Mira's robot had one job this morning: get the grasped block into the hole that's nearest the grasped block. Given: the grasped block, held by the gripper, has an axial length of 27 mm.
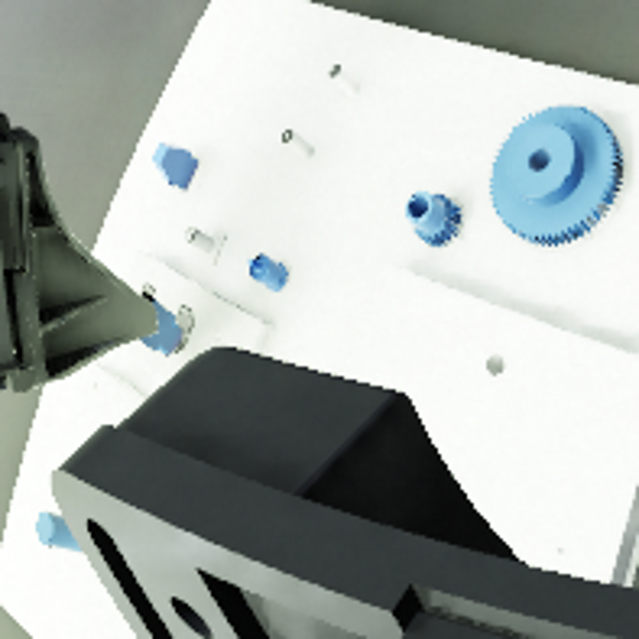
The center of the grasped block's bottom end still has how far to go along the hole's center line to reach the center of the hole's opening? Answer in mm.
6.7 mm
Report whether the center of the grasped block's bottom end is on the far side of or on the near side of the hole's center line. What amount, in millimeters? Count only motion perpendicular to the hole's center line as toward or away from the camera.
Can't tell exactly from this view: probably between 8.0 mm to the near side and 4.0 mm to the far side. A closer look or another angle would help.
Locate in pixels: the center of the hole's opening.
[181, 330]
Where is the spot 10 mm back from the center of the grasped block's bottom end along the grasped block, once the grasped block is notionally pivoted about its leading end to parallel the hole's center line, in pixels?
[159, 335]
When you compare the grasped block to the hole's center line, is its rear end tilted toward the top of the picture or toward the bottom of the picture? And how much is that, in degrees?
Hard to tell from this view: probably between 21.0° up and 10.0° down. I'd look again from closer, or from another side.
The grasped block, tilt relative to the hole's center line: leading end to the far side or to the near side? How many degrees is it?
Unclear from this view: somewhere between 19.0° to the near side and 12.0° to the far side. A closer look or another angle would help.
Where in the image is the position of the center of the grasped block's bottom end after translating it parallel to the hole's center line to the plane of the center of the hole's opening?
[182, 346]
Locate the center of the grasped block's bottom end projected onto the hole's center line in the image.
[171, 325]
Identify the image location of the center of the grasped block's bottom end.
[173, 341]
